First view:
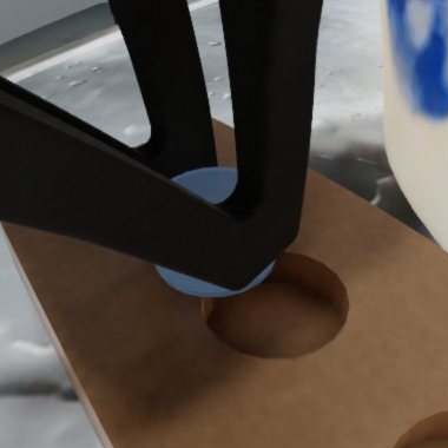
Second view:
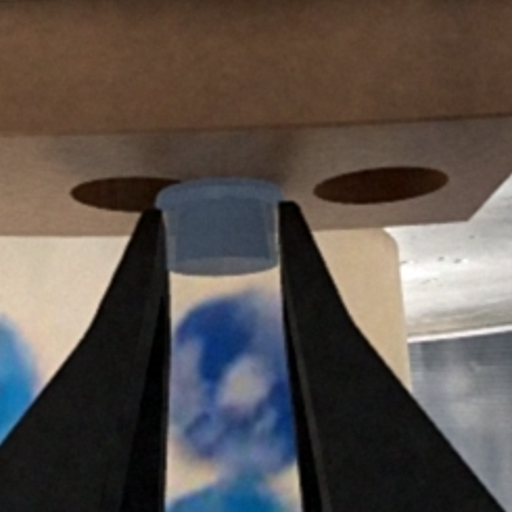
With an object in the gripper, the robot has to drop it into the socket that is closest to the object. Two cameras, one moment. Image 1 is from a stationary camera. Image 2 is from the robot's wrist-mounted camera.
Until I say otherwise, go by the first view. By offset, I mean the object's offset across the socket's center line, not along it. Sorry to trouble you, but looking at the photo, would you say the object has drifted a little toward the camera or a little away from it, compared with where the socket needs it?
away

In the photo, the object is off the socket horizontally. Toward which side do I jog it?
The right side

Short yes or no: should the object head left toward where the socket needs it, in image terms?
No

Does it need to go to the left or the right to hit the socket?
right
